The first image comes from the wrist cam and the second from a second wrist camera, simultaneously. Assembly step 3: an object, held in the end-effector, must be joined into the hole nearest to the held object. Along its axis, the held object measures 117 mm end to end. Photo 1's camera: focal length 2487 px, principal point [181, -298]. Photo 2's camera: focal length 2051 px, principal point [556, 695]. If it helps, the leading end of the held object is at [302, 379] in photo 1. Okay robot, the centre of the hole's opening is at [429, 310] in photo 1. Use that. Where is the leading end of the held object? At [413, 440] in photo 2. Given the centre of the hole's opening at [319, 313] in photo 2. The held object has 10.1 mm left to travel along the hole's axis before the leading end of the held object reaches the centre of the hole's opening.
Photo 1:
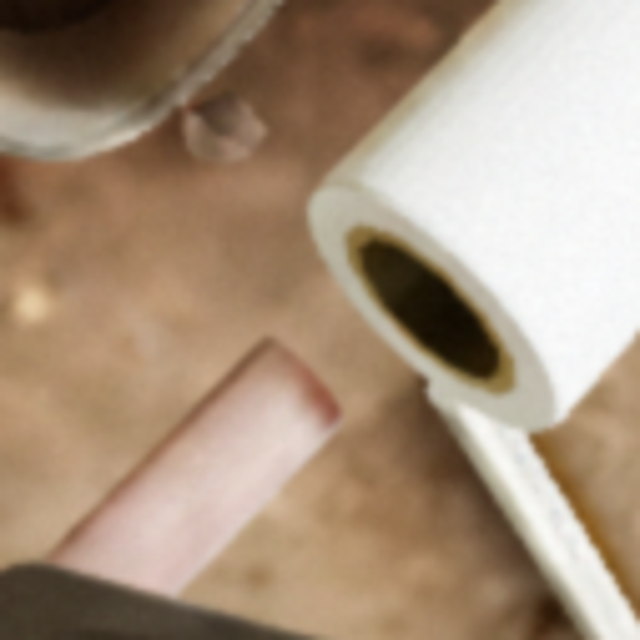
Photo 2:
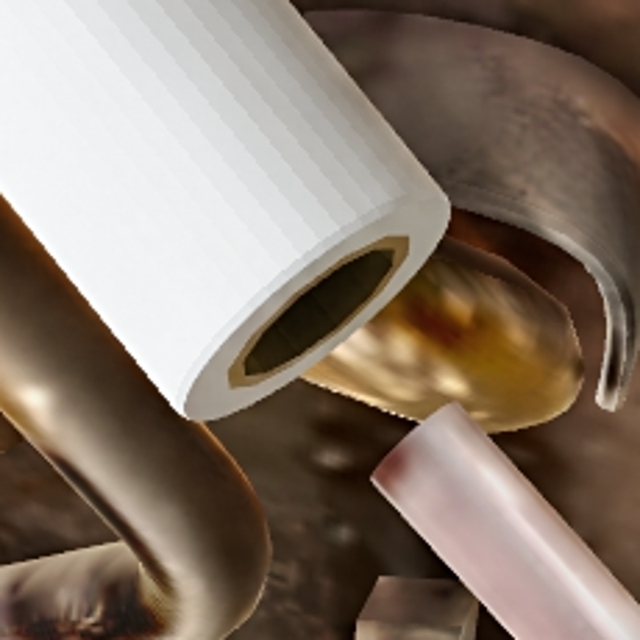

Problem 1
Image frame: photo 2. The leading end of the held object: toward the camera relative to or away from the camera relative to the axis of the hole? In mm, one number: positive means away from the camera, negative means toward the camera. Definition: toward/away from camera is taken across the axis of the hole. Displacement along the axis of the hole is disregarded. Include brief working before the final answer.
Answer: Photo 2: leading end at [413, 440], hole at [319, 313]
Photo 1: leading end at [302, 379], hole at [429, 310]
Let g be the gap along the axis, d the offset away from photo 2's camera, and s the offset to the right in photo 2
s ≈ -0.4 mm
In photo 2 it looks 10.5 mm out along the axis: 0.97 g + 0.24 d = 10.5
In photo 1 it looks -3.1 mm across the axis (right is positive): -1.0 d + 0.06 s = -3.1
Solving: g = 10.1 mm, d = 3.1 mm
So: 3.1
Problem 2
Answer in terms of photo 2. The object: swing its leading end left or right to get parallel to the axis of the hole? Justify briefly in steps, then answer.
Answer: Leading end at [413, 440]
10 mm back along its center line: [511, 550]
If it were straight, that would be at [505, 555]
The difference has a component of 7.9 px right
At about 14.73 px/mm, that's 7.9 / 14.73 = 0.5 mm
Its rear end leans asin(0.5 / 10) = 3° that way, so its leading end points left
So: right
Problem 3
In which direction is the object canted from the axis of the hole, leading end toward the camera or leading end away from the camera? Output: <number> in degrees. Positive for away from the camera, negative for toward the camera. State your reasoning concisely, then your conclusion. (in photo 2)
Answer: Leading end at [413, 440]
10 mm back along its center line: [511, 550]
If it were straight, that would be at [505, 555]
The difference has a component of 0.4 px away from the camera
At about 1.41 px/mm, that's 0.4 / 1.41 = 0.3 mm
Its rear end leans asin(0.3 / 10) = 2° that way, so its leading end points toward the camera
So: -2
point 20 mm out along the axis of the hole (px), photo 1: [235, 519]
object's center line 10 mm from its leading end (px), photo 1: [198, 484]
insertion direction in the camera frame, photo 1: [0.68, -0.59, 0.43]
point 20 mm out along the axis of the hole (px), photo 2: [506, 546]
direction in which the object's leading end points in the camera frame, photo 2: [-0.67, -0.74, 0.00]
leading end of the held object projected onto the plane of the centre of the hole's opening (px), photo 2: [320, 325]
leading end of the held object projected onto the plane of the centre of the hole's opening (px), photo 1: [397, 277]
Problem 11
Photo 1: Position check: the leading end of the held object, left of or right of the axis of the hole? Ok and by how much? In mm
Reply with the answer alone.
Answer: left, 3.1 mm
